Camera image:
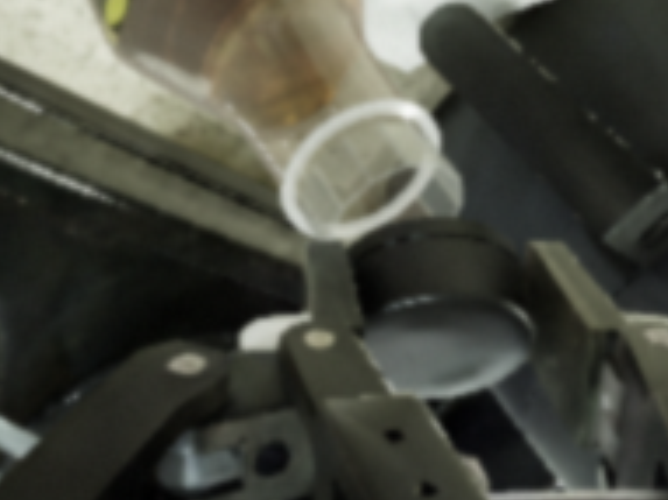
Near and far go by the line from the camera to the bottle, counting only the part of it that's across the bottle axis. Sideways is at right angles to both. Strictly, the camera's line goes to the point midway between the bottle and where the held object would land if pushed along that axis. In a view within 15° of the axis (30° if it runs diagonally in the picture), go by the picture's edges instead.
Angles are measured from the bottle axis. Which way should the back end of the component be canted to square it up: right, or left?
It should be canted right.
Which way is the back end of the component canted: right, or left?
It's canted left.
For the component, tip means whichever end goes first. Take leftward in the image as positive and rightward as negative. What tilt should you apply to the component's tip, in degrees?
21°
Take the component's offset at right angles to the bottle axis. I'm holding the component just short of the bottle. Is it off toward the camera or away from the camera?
It's off away from the camera.
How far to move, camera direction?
2.1 mm toward the camera.
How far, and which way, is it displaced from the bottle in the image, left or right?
1.4 mm left
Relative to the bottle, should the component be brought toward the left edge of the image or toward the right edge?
It should be brought toward the right edge.
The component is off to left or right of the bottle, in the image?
Left
